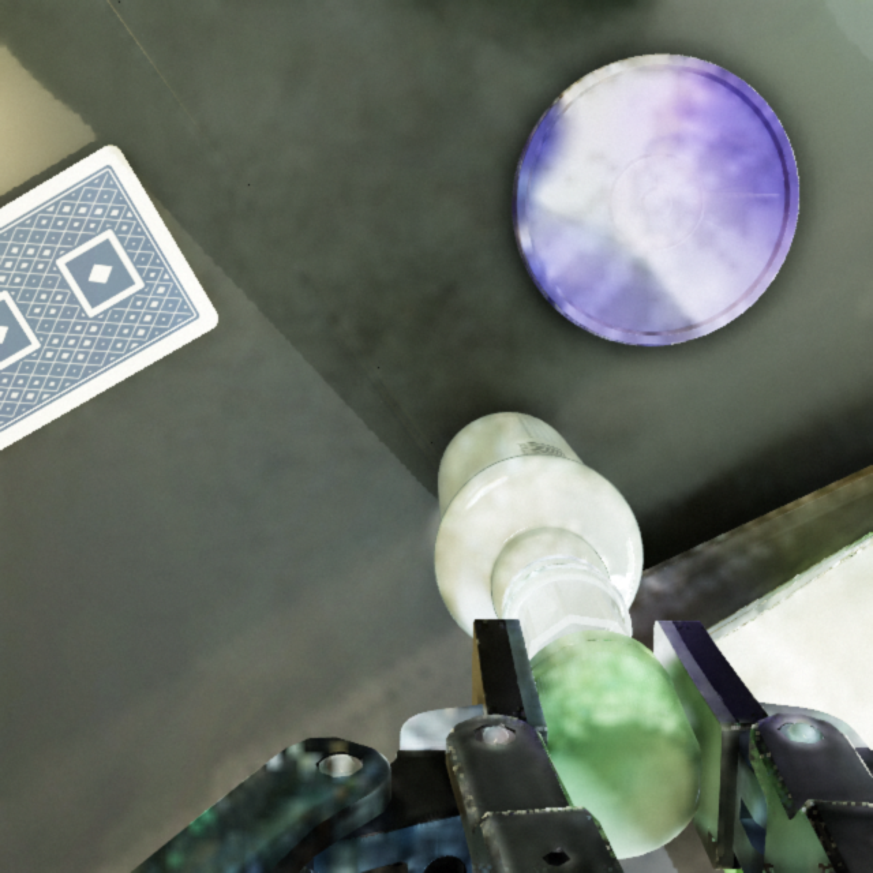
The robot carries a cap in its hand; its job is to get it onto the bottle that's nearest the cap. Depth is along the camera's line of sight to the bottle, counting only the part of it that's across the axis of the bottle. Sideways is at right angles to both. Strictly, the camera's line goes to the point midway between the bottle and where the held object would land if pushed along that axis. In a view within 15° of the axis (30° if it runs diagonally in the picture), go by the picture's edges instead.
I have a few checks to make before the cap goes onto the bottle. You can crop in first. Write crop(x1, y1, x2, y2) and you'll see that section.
crop(470, 570, 740, 840)
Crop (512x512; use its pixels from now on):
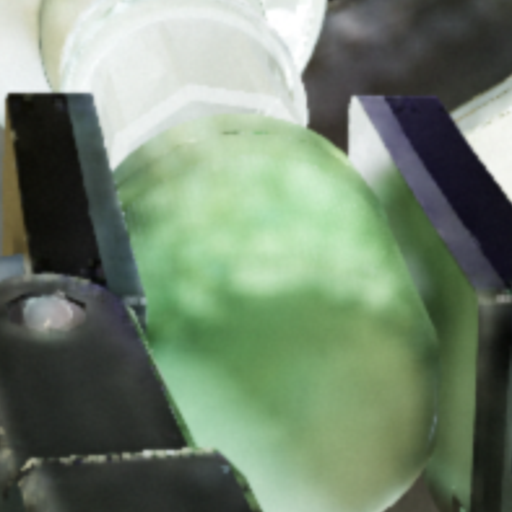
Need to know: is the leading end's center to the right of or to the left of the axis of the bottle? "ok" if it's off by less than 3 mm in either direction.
ok
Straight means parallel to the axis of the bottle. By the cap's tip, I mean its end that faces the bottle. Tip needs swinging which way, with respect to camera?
Away from the camera.
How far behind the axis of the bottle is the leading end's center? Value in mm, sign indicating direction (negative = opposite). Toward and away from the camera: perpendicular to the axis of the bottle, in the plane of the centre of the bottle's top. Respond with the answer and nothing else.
0.1
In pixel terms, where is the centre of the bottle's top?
(213,191)
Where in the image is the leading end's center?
(230,244)
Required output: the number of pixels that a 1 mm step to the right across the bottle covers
11.2
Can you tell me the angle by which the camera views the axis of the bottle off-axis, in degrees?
24°
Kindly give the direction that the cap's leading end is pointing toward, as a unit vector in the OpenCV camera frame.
[-0.02, -0.30, 0.95]
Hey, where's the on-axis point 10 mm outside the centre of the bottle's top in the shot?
(232,238)
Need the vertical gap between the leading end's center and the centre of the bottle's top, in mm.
10.9 mm
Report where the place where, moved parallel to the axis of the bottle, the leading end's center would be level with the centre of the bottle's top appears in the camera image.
(210,193)
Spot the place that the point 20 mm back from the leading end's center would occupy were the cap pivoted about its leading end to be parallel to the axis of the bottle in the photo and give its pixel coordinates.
(274,357)
